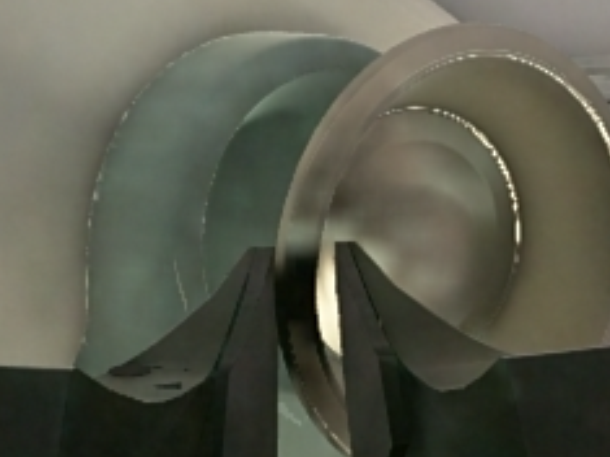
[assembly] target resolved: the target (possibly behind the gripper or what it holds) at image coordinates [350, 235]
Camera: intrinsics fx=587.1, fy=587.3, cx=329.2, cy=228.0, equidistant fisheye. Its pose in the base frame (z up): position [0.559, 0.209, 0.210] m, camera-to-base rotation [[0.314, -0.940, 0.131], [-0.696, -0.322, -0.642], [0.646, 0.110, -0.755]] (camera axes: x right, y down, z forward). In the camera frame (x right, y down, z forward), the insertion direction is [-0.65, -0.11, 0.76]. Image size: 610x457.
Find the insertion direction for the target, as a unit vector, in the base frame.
[0.00, 0.00, -1.00]

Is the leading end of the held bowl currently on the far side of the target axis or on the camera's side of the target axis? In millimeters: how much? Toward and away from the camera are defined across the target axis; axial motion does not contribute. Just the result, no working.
0.8 mm to the far side

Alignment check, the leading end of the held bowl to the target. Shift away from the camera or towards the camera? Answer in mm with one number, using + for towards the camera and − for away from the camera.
+0.8

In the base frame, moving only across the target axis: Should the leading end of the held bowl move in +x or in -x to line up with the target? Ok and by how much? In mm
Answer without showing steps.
0.4 mm -x

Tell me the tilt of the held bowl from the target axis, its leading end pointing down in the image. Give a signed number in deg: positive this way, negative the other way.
-2

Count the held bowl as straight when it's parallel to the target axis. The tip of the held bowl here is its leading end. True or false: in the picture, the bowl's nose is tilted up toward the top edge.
True

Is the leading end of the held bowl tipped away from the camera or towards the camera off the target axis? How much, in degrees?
15° away

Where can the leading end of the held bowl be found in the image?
[418, 246]

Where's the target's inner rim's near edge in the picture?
[203, 209]

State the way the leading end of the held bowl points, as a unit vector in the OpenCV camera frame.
[-0.43, -0.11, 0.90]

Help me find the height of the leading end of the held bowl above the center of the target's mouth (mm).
32.9

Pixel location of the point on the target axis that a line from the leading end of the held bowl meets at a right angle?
[416, 246]
